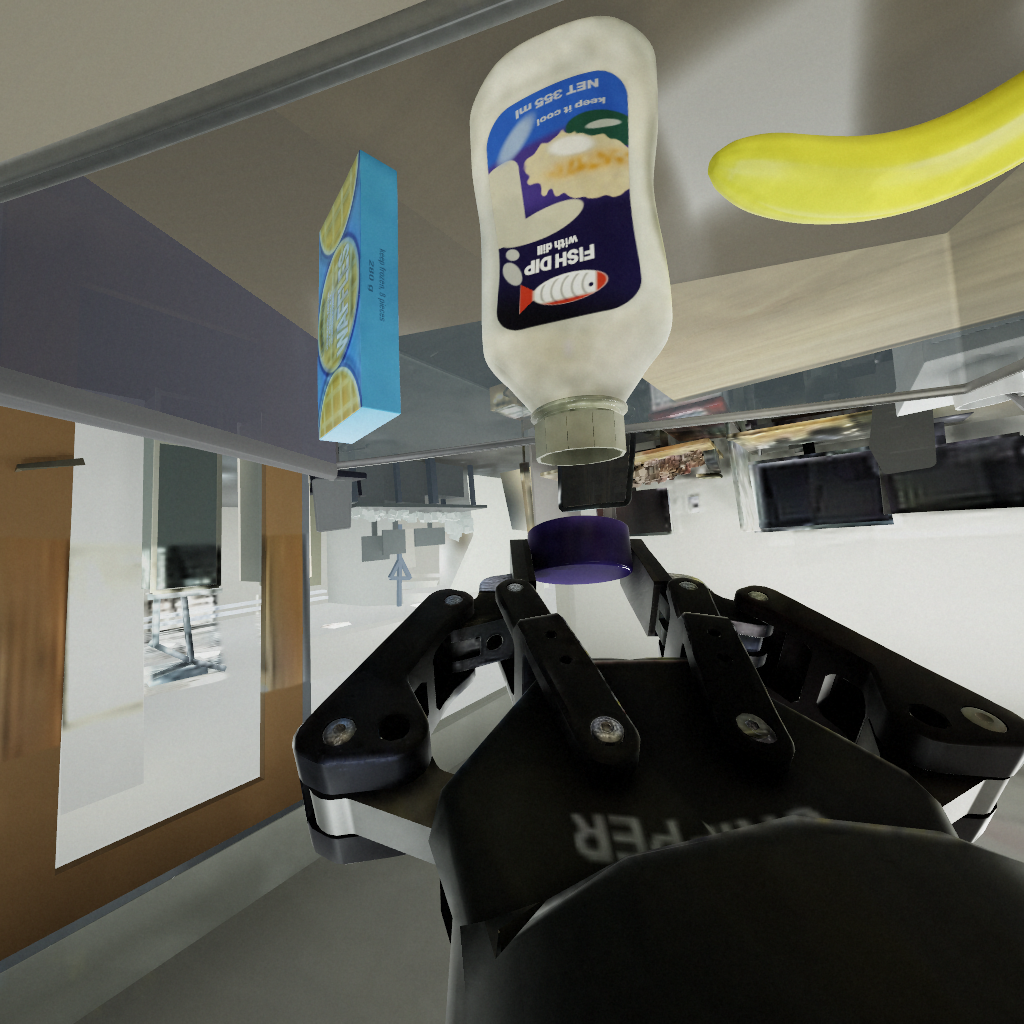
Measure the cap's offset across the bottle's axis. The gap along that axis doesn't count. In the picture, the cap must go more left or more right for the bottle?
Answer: More right
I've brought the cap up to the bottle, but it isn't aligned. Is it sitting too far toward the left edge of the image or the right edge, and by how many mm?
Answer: The left edge, 3.7 mm
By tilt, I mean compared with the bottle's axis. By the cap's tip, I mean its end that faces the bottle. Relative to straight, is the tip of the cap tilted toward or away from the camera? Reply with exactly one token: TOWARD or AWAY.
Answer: AWAY
